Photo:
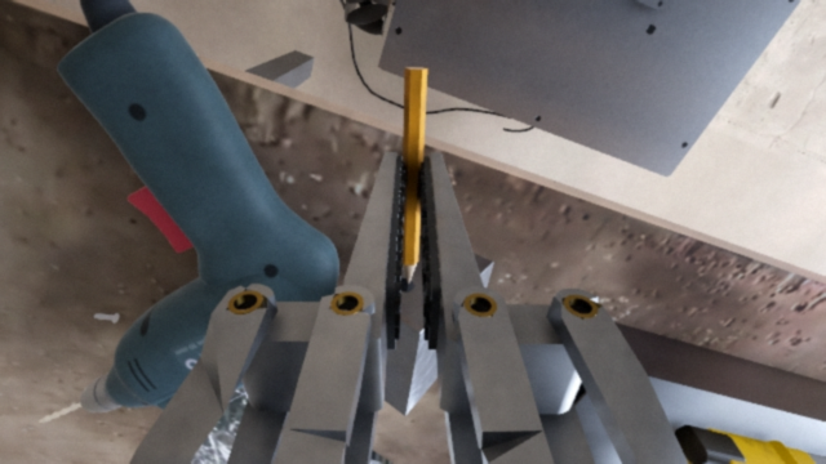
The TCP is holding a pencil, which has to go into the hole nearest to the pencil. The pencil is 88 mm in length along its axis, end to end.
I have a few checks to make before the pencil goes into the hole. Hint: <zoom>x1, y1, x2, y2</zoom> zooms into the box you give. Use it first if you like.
<zoom>340, 200, 470, 330</zoom>
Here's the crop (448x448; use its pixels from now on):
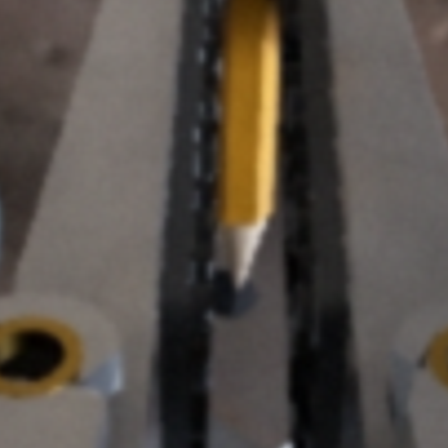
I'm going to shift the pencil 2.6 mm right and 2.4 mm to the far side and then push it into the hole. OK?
No. That move goes the wrong way. Tilt the pencil's tail end 5 degrees right, pivoting on its leading end. Shift the pencil 2.6 mm left and 2.4 mm to the far side. Then push it straight in.
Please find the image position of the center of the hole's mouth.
[217, 292]
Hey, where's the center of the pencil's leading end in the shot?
[238, 288]
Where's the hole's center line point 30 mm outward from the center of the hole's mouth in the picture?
[244, 94]
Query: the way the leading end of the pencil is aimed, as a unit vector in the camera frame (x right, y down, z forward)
[-0.03, 0.87, 0.48]
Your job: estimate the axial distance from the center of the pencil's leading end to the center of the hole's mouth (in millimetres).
2.8 mm
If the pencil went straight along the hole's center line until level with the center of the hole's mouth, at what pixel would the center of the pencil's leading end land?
[235, 306]
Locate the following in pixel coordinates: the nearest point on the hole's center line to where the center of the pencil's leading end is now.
[219, 274]
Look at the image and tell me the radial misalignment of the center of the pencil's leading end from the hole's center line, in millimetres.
3.5 mm
